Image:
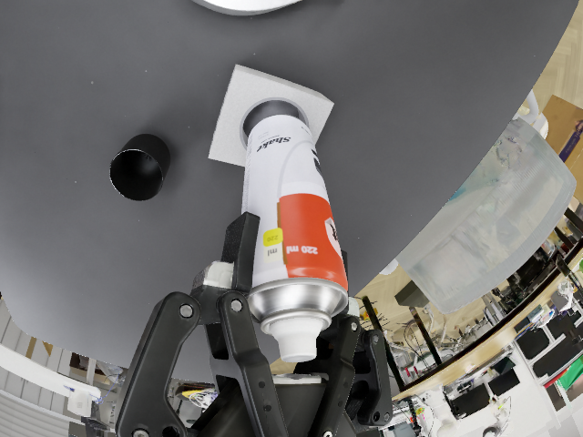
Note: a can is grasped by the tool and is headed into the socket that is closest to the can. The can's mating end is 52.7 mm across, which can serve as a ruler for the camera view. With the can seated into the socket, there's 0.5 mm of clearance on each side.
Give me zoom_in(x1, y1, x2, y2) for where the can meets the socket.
zoom_in(140, 0, 500, 360)
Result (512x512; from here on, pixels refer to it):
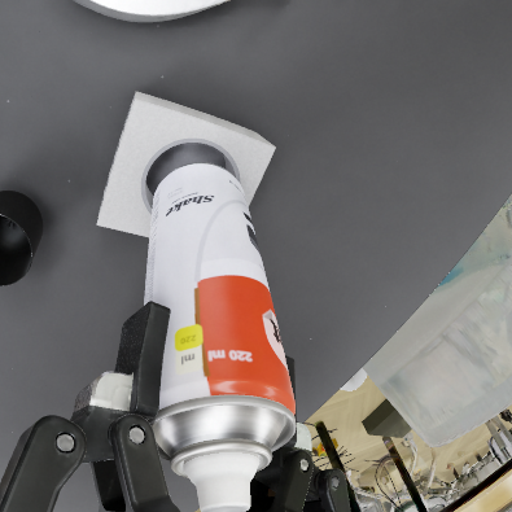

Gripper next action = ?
Tilt the can's tail end 8° to the right and 7° toward the viewer, pivoting on its leading end. Shift the can 1.0 mm to the left and 7.9 mm toward the viewer. Then push it straight in.
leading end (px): [199, 201]
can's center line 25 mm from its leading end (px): [201, 226]
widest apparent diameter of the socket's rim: 91 px
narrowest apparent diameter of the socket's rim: 84 px
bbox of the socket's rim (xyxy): [145, 142, 235, 227]
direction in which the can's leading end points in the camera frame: [-0.08, -0.74, 0.67]
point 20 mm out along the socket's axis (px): [196, 198]
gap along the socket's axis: 7.1 mm
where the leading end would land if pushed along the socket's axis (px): [197, 197]
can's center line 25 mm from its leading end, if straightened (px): [206, 219]
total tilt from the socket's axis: 11°
